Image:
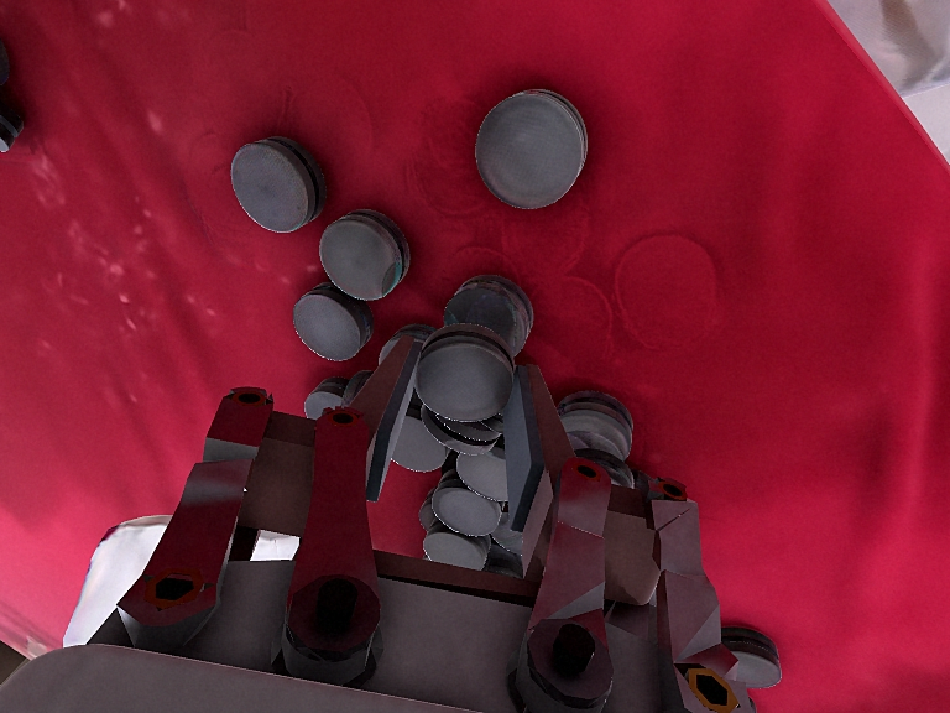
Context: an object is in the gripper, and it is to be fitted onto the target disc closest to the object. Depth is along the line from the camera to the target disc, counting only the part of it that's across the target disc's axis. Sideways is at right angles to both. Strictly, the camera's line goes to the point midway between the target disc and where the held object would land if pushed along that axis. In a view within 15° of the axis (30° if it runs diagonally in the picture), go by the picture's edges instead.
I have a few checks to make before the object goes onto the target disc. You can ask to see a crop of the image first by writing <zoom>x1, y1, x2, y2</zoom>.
<zoom>380, 290, 560, 470</zoom>
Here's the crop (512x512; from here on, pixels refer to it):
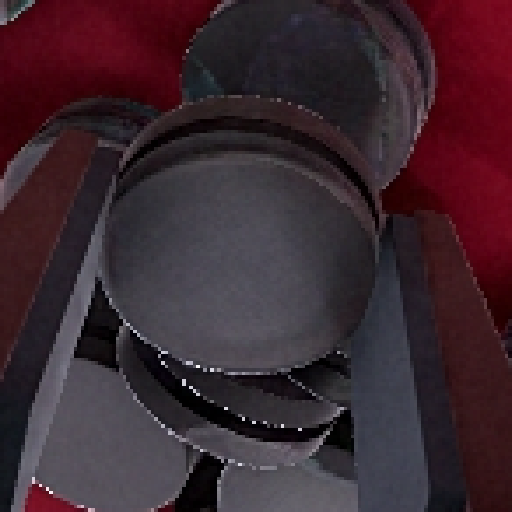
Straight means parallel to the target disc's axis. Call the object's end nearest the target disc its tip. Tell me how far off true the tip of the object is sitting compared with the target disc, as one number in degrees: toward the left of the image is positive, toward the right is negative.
12.1°
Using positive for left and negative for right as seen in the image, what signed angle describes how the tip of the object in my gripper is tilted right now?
12.1°
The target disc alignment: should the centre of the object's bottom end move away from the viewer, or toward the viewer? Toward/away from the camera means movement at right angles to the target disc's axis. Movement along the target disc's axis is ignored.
toward
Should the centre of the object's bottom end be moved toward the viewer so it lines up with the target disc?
yes
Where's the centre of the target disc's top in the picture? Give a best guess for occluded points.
(295, 108)
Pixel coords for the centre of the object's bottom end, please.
(247, 206)
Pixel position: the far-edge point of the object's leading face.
(196, 295)
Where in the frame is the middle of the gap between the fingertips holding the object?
(238, 256)
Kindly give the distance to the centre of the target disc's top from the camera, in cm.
19.0 cm
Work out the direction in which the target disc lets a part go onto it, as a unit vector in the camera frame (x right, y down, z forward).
[0.31, -0.53, 0.79]
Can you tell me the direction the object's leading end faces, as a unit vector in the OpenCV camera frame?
[0.10, -0.59, 0.80]
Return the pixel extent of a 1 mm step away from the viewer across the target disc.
6.2
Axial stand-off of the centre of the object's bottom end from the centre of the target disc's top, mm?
21 mm
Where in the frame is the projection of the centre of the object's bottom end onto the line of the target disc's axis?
(246, 190)
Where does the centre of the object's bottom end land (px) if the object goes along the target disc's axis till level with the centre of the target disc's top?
(296, 123)
